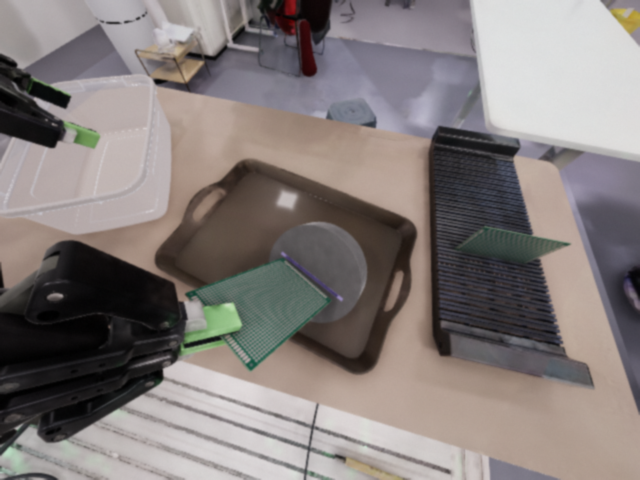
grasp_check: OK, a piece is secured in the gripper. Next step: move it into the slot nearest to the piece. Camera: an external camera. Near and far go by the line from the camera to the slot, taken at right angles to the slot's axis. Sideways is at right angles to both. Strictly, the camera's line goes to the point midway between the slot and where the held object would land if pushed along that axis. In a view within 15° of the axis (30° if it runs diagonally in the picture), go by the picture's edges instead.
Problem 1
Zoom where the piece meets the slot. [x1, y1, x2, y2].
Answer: [200, 200, 360, 360]
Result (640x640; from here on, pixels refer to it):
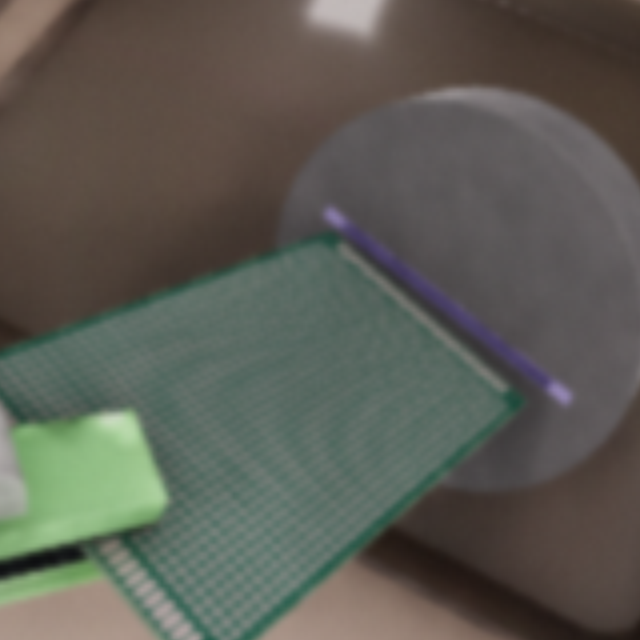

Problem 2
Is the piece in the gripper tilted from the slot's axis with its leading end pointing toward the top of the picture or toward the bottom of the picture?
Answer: Down

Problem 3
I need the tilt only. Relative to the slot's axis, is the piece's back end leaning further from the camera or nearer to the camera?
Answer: Further
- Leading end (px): (423, 313)
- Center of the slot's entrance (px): (443, 302)
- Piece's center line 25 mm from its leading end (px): (373, 341)
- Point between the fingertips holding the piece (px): (132, 483)
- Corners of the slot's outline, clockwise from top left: (346, 220), (553, 380), (547, 389), (341, 228)
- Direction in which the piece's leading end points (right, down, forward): [0.50, -0.16, 0.85]
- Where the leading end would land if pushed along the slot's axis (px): (440, 300)
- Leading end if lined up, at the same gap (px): (426, 315)
